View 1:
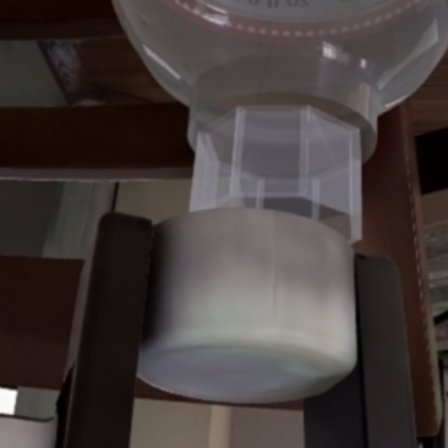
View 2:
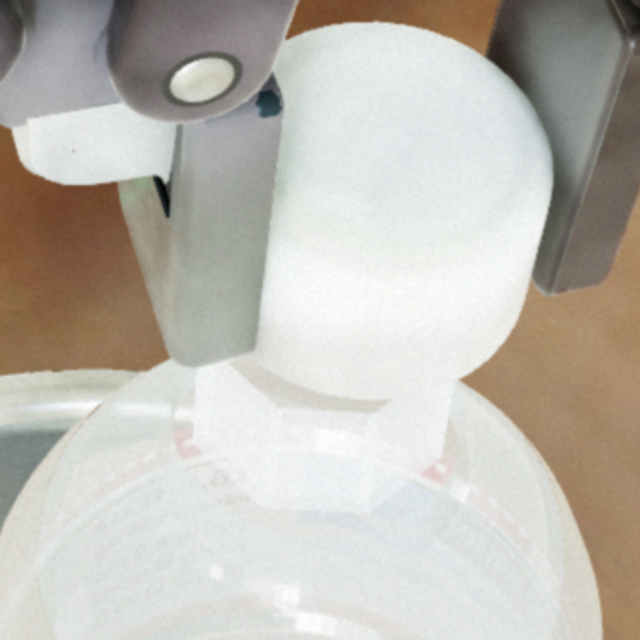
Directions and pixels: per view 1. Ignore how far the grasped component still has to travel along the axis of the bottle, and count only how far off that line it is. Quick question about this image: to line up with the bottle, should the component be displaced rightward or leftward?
It should be displaced rightward.
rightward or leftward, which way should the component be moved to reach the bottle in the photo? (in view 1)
rightward
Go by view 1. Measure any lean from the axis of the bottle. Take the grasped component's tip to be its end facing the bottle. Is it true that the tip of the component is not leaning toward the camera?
Yes
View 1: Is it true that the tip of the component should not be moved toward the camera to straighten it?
No
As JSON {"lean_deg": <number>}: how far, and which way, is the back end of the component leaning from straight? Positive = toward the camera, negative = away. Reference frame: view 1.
{"lean_deg": 6}
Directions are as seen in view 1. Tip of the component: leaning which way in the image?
Left
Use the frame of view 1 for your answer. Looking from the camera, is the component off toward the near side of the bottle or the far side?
Far side
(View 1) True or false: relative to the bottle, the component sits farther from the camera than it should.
True
